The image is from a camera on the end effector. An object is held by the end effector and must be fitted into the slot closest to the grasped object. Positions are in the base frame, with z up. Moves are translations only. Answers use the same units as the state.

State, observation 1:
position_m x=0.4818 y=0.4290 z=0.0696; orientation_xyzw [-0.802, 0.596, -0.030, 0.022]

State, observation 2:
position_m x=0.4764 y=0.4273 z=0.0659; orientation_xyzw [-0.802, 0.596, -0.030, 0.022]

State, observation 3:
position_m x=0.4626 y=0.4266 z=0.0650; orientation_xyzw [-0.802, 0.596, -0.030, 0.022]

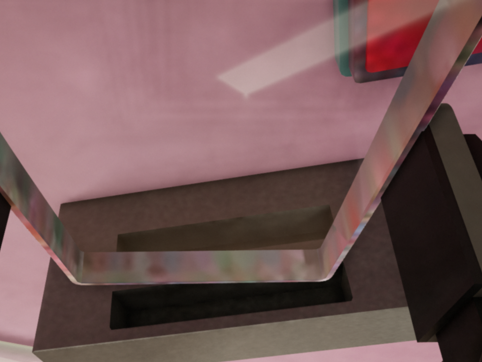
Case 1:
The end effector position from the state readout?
x=0.4626 y=0.4266 z=0.0650

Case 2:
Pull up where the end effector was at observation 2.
x=0.4764 y=0.4273 z=0.0659
